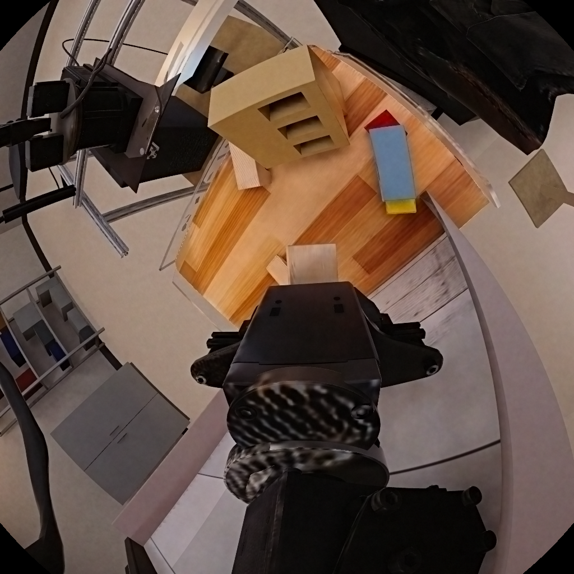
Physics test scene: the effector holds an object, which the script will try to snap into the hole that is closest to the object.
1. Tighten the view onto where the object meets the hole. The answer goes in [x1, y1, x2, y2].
[170, 10, 460, 300]
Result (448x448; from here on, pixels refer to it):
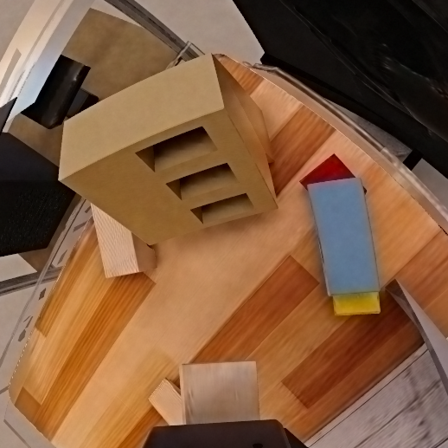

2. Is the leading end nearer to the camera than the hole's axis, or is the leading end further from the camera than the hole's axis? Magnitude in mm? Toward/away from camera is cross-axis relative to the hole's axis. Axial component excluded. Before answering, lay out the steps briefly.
Leading end at [216, 363], hole at [202, 182]
Gap along the axis ≈ 90.4 mm
Pushed straight in, it lands at [195, 179]
Its miss has a component of 3.4 px nearer to the camera
Scale that way ≈ 1.26 px/mm
Offset = 3.4 / 1.26 = 2.7 mm
So: 2.7 mm nearer

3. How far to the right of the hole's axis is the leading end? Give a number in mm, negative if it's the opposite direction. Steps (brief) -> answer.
Leading end at [216, 363], hole at [202, 182]
Gap along the axis ≈ 90.4 mm
Pushed straight in, it lands at [195, 179]
Its miss has a component of 6.5 px to the left
Scale that way ≈ 2.13 px/mm
Offset = 6.5 / 2.13 = 3.1 mm
So: -3.1

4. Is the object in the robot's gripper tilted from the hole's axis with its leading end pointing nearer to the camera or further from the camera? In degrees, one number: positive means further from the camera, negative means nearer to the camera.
-7

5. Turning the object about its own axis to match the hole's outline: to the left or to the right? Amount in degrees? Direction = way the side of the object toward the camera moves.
31° left

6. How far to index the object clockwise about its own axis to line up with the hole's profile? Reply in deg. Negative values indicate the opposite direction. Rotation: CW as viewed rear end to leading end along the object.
-31

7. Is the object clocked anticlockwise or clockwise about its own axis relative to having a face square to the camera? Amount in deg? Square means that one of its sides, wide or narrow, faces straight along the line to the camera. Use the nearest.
11° clockwise
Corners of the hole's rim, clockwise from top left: [165, 183], [227, 162], [239, 182], [181, 200]
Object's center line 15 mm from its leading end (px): [219, 401]
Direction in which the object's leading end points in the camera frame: [-0.07, -0.99, -0.07]
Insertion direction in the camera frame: [-0.08, -1.00, 0.06]
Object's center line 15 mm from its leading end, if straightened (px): [219, 400]
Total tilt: 7°
